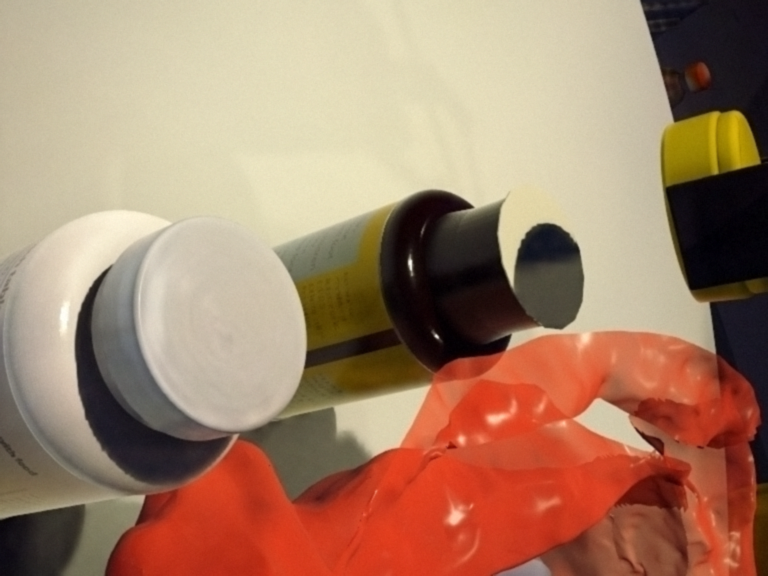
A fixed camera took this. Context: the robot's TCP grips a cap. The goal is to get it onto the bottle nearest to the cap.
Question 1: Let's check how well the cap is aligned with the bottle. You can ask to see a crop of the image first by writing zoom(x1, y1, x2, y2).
zoom(408, 30, 768, 390)
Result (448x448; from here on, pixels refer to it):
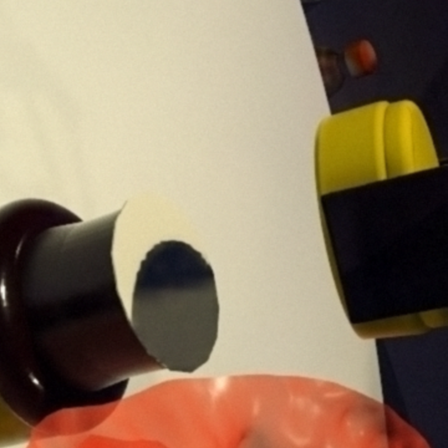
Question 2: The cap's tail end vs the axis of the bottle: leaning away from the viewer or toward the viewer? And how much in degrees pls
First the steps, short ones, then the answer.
If it were straight, the cap would be seen about 67° from end-on
It's seen about 79° from end-on
Its tail end leans 79 - 67 = 12° away from the viewer, so its leading end points toward the viewer
So: away, 12°
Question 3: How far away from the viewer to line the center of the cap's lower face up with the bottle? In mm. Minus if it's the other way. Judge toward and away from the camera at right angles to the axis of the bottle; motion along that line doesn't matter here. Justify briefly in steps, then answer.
Leading end at [345, 228], bottle at [168, 281]
Gap along the axis ≈ 37.1 mm
Pushed straight on, it lands at [169, 279]
Its miss has a component of 0.9 px away from the viewer
Scale that way ≈ 2.66 px/mm
Offset = 0.9 / 2.66 = 0.3 mm
So: -0.3
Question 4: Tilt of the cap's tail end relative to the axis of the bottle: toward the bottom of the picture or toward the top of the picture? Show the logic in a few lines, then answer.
Leading end at [345, 228]
10 mm back along its center line: [404, 217]
If it were straight, that would be at [399, 212]
The difference has a component of 5.6 px toward the bottom of the picture
At about 5.83 px/mm, that's 5.6 / 5.83 = 1.0 mm
Its tail end leans asin(1.0 / 10) = 6° that way, so its leading end points toward the top of the picture
So: down
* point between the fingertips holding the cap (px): [352, 245]
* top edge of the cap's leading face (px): [324, 117]
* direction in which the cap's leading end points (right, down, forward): [-0.88, 0.16, 0.45]
